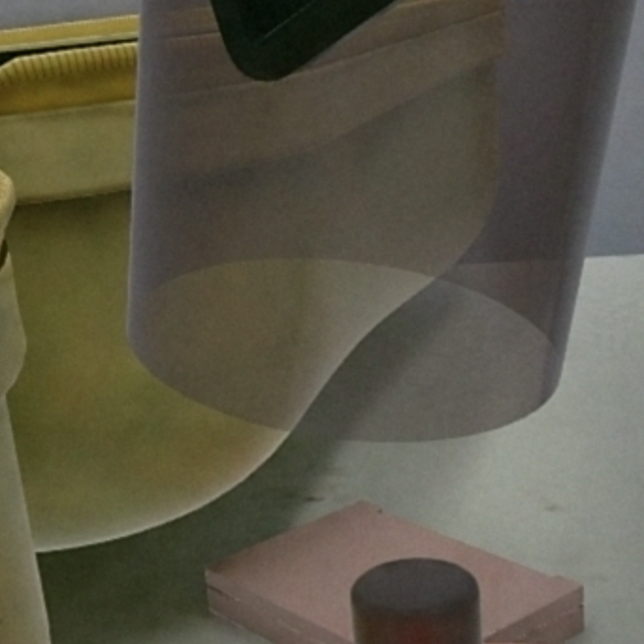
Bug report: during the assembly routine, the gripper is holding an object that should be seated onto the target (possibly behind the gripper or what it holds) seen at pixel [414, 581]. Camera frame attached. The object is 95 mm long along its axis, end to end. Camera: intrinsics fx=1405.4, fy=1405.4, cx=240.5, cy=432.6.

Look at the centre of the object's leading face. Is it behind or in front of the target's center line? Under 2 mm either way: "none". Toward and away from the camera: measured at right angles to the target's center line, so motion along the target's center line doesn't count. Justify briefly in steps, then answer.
Lower end at (343, 338), target at (414, 581)
Gap along the axis ≈ 31.6 mm
Pushed straight on, it lands at (363, 583)
Its miss has a component of 1.8 px away from the viewer
Scale that way ≈ 3.72 px/mm
Offset = 1.8 / 3.72 = 0.5 mm
=> none
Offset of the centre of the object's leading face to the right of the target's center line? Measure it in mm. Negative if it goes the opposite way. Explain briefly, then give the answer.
Lower end at (343, 338), target at (414, 581)
Gap along the axis ≈ 31.6 mm
Pushed straight on, it lands at (363, 583)
Its miss has a component of 50.8 px to the left
Scale that way ≈ 8.17 px/mm
Offset = 50.8 / 8.17 = 6.2 mm
=> -6.2
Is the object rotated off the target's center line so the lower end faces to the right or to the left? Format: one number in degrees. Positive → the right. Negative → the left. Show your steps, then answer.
Lower end at (343, 338)
30 mm back along its center line: (374, 79)
If it were straight, that would be at (321, 73)
The difference has a component of 52.1 px to the right
At about 9.42 px/mm, that's 52.1 / 9.42 = 5.5 mm
Its upper end leans asin(5.5 / 30) = 11° that way, so its lower end points to the left
=> -11
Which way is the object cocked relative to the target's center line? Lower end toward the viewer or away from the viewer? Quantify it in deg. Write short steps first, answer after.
If it were straight, the object would be seen about 73° from end-on
It's seen about 66° from end-on
Its upper end leans 73 - 66 = 7° toward the viewer, so its lower end points away from the viewer
=> 7° away
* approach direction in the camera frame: [0.10, 0.93, 0.35]
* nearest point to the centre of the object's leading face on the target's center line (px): (397, 335)
